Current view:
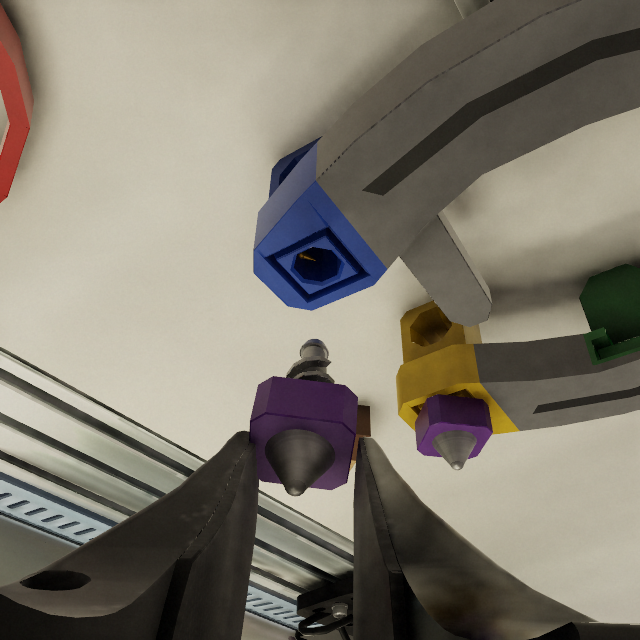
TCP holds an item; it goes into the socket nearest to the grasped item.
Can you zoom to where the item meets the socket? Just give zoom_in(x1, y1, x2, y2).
zoom_in(180, 160, 480, 460)
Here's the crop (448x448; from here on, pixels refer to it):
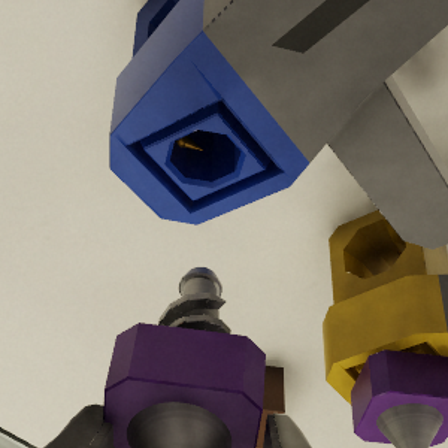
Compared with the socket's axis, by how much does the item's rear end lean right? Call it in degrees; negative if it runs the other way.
-4
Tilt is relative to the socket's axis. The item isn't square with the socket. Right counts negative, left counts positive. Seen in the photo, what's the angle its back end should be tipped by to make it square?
-4°
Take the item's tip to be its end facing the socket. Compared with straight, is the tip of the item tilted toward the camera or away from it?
The tip is tilted 11° away from the camera.
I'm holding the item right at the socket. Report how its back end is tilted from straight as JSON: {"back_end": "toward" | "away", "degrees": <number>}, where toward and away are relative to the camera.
{"back_end": "toward", "degrees": 11}
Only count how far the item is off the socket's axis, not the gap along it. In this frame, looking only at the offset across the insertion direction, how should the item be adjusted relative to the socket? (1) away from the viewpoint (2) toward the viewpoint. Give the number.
2
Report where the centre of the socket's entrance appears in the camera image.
(205, 159)
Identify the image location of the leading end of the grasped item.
(201, 278)
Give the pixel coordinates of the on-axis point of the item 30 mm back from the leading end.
(182, 416)
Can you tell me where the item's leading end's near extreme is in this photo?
(202, 263)
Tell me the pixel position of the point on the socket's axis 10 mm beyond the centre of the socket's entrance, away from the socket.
(203, 200)
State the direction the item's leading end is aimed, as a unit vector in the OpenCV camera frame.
[0.08, -0.61, 0.79]
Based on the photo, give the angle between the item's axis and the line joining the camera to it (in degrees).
40 degrees
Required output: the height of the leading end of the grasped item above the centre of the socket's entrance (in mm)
24.5 mm
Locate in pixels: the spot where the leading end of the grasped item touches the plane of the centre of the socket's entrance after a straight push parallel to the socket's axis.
(205, 171)
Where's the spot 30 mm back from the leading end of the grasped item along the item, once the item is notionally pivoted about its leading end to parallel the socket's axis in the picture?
(196, 441)
